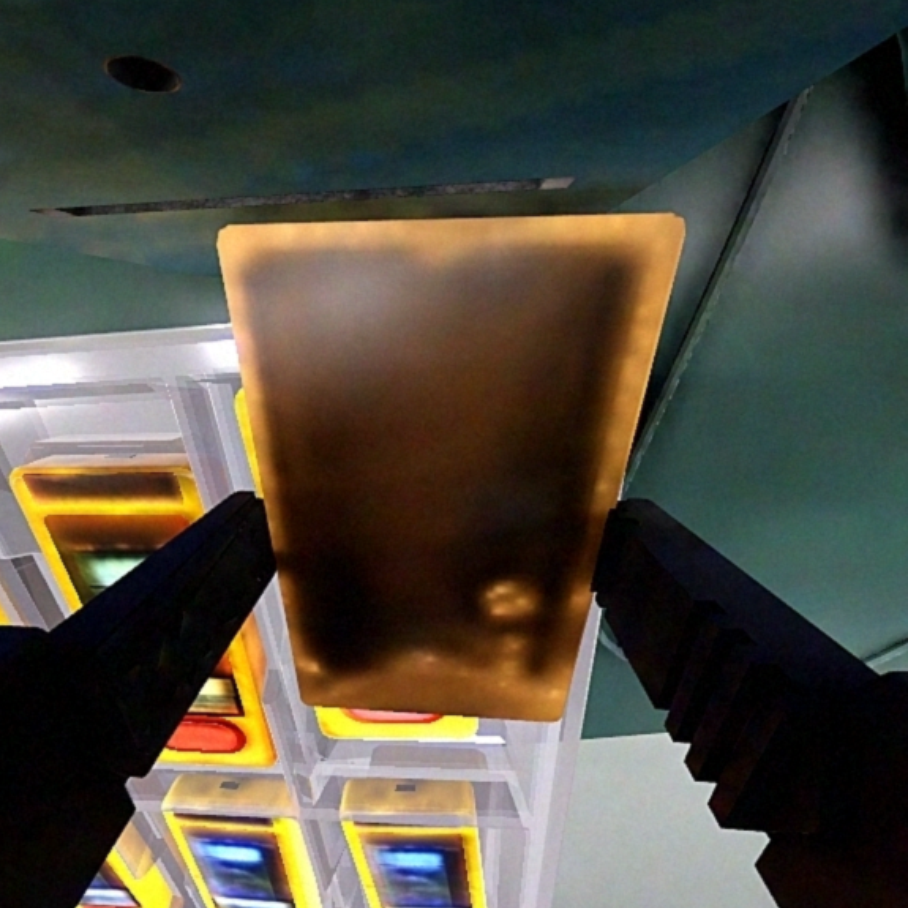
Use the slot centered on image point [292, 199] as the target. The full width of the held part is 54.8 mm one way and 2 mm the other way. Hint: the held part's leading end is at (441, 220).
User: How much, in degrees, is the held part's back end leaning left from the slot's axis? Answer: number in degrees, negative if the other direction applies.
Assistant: 1
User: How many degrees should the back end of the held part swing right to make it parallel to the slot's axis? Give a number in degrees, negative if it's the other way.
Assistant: 1
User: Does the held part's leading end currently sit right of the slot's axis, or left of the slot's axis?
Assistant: Right
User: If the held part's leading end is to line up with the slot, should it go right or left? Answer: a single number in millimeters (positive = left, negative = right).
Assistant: 17.2
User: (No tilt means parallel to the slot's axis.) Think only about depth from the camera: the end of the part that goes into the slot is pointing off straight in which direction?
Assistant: Toward the camera
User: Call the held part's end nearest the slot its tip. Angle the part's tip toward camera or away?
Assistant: away
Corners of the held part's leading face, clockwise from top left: (214, 225), (689, 212), (679, 215), (222, 227)
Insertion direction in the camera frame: [-0.03, -0.91, -0.41]
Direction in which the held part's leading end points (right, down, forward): [-0.01, -0.90, -0.44]
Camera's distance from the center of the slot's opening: 5.9 cm
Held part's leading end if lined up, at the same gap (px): (295, 225)
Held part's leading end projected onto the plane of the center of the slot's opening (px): (441, 193)
